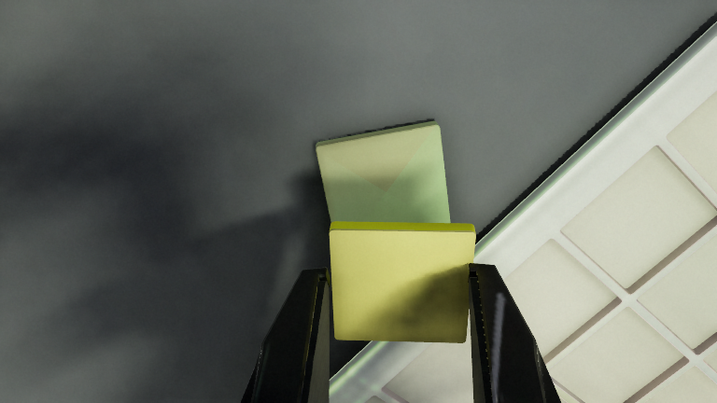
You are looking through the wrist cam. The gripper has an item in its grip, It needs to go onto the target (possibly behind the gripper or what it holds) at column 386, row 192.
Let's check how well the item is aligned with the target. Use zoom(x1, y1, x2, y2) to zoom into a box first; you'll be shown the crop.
zoom(270, 3, 670, 403)
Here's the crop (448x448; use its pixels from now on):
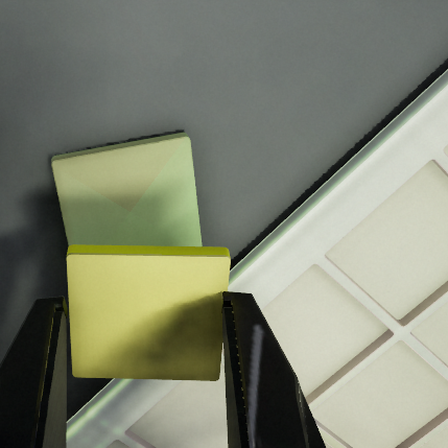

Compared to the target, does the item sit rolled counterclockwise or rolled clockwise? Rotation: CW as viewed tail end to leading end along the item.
clockwise

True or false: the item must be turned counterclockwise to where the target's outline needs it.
True

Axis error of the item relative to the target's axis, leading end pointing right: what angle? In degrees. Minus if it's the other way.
+8

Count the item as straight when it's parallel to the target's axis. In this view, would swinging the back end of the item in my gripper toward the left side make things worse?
Yes

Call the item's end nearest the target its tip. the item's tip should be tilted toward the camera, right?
no

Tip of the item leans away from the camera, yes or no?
No

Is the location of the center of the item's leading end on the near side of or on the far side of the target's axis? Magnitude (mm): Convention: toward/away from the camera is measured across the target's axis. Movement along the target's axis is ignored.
far side, 9.2 mm

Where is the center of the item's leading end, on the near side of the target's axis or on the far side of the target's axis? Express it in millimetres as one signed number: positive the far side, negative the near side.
+9.2

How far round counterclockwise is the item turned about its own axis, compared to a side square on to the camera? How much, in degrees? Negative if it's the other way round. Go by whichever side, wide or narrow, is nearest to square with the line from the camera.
-1
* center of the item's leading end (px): (146, 309)
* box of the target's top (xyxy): [49, 135, 204, 281]
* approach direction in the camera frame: [-0.07, -0.43, 0.90]
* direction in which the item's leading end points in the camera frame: [0.06, -0.50, 0.87]
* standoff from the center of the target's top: 20.8 mm
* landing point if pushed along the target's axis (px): (132, 253)
